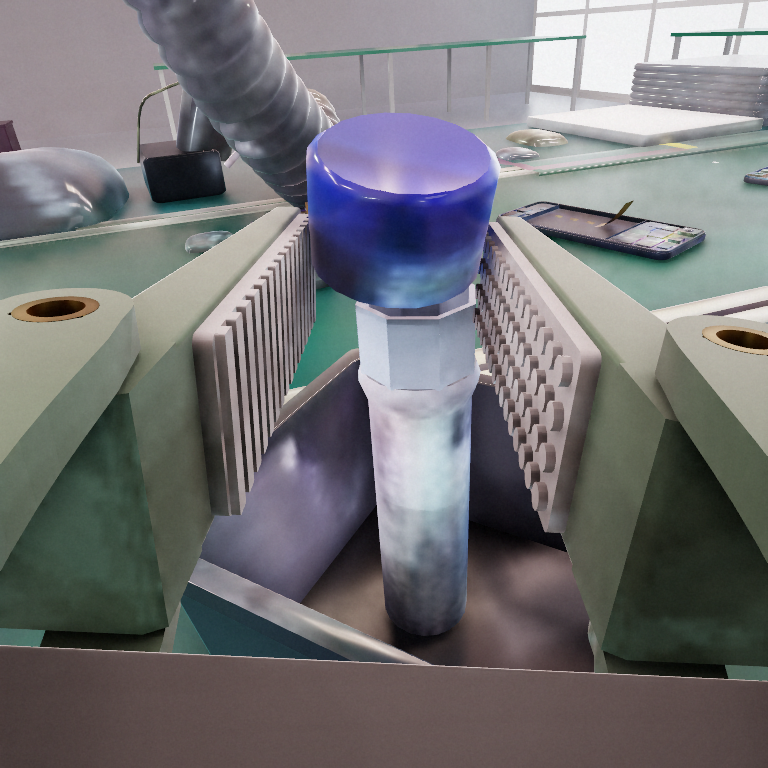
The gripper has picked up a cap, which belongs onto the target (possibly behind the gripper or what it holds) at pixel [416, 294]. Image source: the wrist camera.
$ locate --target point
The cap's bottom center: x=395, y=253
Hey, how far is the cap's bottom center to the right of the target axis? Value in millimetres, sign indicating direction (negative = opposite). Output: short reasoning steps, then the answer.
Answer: Bottom at x=395, y=253, target at x=416, y=294
Gap along the axis ≈ 13.9 mm
Pushed straight on, it lands at x=398, y=316
Its miss has a component of 19.1 px to the left
Scale that way ≈ 4.51 px/mm
Offset = 19.1 / 4.51 = 4.2 mm
Final answer: -4.2

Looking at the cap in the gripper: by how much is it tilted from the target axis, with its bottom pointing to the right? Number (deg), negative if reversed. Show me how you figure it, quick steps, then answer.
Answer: Bottom at x=395, y=253
20 mm back along its center line: x=403, y=158
If it were straight, that would be at x=390, y=148
The difference has a component of 12.8 px to the right
At about 5.55 px/mm, that's 12.8 / 5.55 = 2.3 mm
Its back end leans asin(2.3 / 20) = 7° that way, so its bottom points to the left
Final answer: -7

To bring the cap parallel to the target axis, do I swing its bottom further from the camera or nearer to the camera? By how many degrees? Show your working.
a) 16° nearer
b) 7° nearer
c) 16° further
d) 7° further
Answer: If it were straight, the cap would be seen about 71° from end-on
It's seen about 55° from end-on
Its back end leans 71 - 55 = 16° nearer to the camera, so its bottom points further from the camera
Final answer: a

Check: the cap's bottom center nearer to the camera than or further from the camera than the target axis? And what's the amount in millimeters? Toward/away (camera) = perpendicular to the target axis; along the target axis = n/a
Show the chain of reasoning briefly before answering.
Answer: Bottom at x=395, y=253, target at x=416, y=294
Gap along the axis ≈ 13.9 mm
Pushed straight on, it lands at x=398, y=316
Its miss has a component of 21.1 px nearer to the camera
Scale that way ≈ 1.81 px/mm
Offset = 21.1 / 1.81 = 11.7 mm
Final answer: 11.7 mm nearer

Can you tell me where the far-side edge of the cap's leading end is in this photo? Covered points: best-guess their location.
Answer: x=397, y=208

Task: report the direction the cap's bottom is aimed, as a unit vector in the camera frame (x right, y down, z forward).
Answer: [-0.06, 0.68, 0.73]
